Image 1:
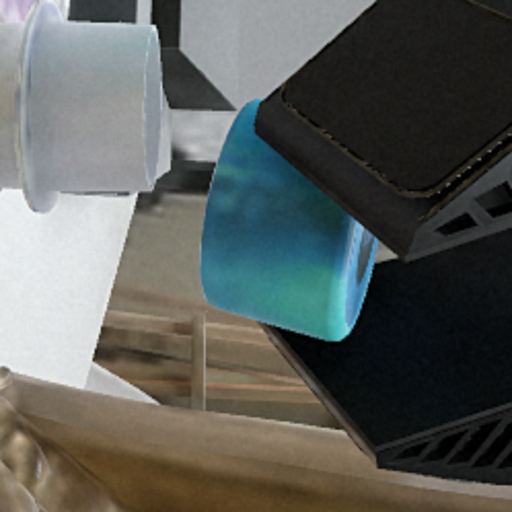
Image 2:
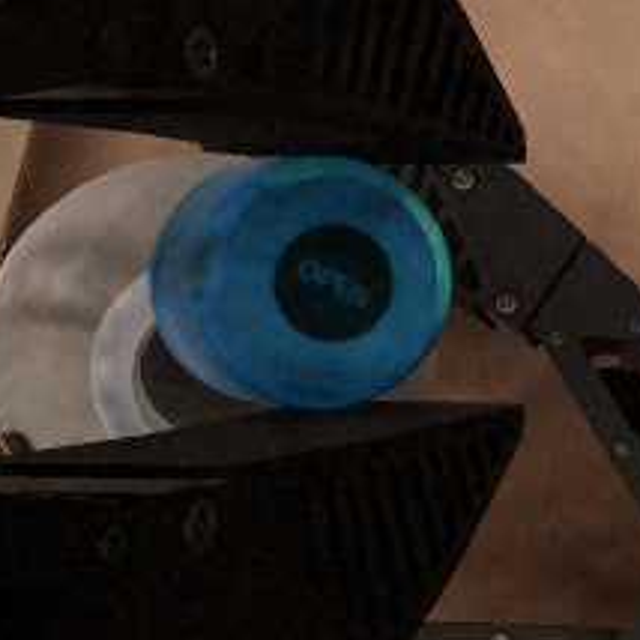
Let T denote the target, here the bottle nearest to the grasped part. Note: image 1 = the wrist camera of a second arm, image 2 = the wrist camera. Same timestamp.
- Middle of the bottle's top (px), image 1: (153, 108)
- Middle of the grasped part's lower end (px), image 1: (236, 202)
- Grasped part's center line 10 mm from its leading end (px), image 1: (311, 220)
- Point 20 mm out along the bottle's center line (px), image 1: (304, 112)
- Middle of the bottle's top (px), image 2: (232, 377)
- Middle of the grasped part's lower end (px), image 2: (281, 280)
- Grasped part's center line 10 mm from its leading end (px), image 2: (311, 281)
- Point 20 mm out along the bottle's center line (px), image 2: (239, 387)
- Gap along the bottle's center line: 11.6 mm
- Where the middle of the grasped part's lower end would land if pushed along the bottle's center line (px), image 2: (275, 279)
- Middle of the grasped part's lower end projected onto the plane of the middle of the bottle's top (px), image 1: (153, 196)
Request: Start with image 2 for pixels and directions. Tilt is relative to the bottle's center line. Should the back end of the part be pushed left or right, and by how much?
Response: Left, 16°
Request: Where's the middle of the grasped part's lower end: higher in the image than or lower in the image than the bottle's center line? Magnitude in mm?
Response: 12.7 mm higher
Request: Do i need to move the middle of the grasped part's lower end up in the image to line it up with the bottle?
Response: No
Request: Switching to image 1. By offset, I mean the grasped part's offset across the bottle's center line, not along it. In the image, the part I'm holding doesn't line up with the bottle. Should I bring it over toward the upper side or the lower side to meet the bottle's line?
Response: upper
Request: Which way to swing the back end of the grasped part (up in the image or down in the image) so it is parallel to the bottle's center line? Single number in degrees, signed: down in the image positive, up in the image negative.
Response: -9
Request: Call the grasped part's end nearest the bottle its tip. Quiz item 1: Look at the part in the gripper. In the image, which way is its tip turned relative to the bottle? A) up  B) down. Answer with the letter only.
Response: A
